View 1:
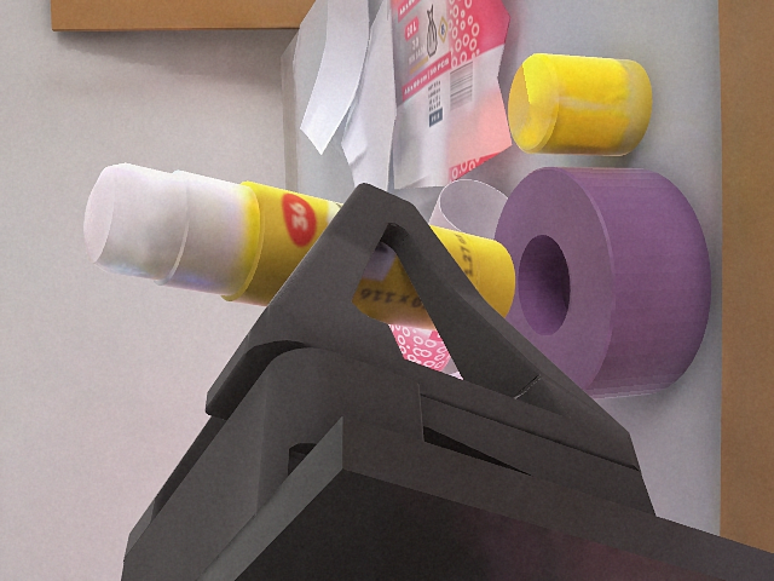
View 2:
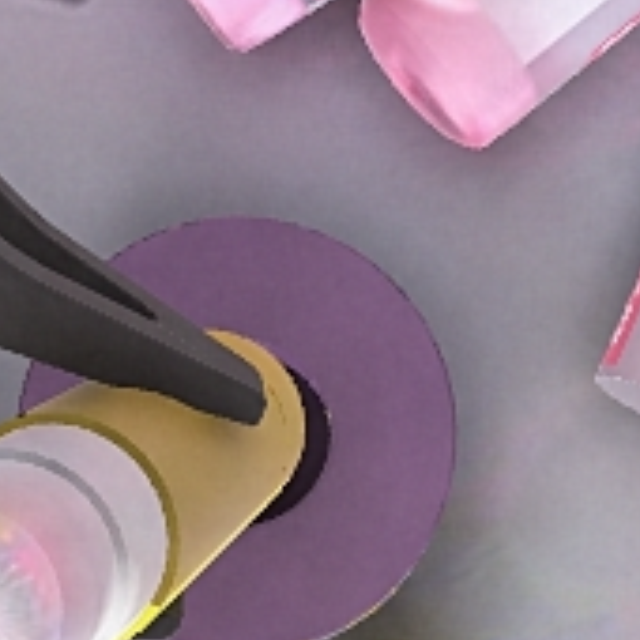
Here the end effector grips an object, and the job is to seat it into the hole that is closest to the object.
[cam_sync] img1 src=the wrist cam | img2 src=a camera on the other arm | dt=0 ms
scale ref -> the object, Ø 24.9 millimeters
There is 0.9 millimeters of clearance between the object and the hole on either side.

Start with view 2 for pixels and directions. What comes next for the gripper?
Swing the object's tail end 9 deg right and 16 deg up in the image, pivoting on its leading end. Move the object 1.9 mm right and 0.9 mm up in the image. Then guide it straight in.
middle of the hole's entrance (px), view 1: (542, 285)
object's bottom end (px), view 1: (482, 288)
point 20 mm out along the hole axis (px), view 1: (473, 288)
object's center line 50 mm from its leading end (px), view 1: (311, 255)
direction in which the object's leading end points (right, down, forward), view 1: [0.81, 0.14, 0.56]
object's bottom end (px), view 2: (213, 422)
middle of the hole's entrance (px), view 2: (235, 431)
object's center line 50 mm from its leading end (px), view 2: (107, 499)
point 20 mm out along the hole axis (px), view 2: (227, 414)
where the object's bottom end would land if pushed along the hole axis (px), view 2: (222, 437)
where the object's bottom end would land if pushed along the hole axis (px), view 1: (546, 285)
